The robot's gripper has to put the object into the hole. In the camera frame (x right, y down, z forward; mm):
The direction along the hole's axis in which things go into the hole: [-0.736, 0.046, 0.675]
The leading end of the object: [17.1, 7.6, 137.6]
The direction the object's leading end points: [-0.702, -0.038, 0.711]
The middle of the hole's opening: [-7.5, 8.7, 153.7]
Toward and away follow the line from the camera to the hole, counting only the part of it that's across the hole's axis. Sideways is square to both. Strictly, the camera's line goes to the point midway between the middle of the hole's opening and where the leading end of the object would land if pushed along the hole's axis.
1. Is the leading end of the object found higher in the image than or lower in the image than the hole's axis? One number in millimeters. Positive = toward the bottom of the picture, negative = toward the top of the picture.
0.0

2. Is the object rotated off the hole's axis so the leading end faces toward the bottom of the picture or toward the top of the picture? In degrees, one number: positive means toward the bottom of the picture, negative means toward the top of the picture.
-5

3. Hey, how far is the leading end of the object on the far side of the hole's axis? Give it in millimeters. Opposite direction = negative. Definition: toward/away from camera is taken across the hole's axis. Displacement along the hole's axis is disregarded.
4.7

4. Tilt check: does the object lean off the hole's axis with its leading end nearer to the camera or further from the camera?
further
